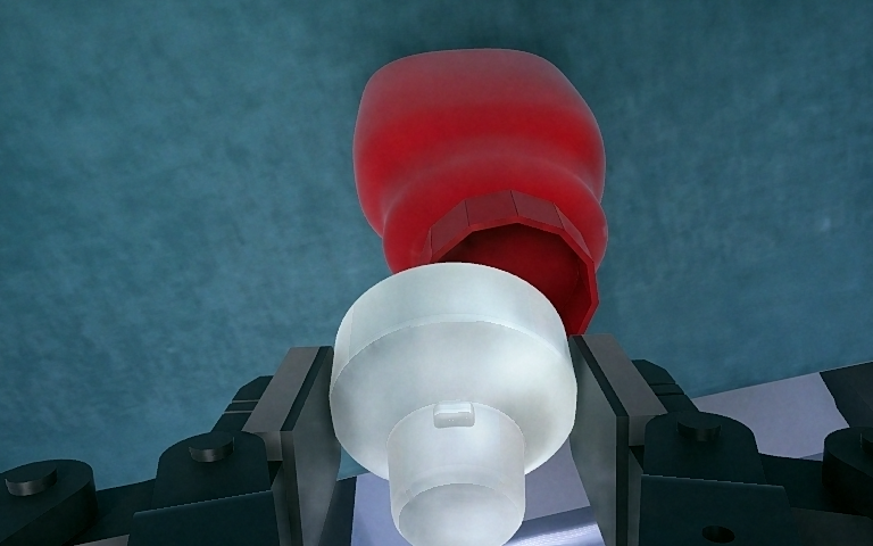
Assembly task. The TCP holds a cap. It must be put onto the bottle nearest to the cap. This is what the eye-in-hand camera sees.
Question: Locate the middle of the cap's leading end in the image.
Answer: (450, 353)
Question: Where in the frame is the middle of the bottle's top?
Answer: (509, 299)
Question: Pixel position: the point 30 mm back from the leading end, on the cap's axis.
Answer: (457, 490)
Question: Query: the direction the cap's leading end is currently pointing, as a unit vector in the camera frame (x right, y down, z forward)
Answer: [-0.02, -0.60, 0.80]
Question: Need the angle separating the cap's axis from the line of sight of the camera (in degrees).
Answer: 43°
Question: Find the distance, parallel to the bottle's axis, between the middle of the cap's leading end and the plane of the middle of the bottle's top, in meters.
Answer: 0.0151 m
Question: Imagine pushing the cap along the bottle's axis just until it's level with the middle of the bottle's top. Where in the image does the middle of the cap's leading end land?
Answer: (447, 311)
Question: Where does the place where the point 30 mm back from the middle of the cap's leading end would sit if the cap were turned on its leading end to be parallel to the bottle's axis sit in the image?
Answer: (460, 466)
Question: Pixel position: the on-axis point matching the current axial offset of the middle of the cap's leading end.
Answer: (518, 341)
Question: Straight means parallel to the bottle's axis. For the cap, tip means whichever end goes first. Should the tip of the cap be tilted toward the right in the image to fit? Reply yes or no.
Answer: no
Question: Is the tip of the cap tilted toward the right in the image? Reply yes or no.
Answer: yes
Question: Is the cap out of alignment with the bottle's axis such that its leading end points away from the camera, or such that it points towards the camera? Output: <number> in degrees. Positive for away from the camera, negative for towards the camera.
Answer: -9
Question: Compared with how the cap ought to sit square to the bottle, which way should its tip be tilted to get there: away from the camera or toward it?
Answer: Away from the camera
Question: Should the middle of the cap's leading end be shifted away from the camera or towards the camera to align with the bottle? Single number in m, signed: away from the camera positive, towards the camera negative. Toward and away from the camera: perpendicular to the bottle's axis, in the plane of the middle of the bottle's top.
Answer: -0.0005
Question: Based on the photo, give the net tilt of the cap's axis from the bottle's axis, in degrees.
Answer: 10°
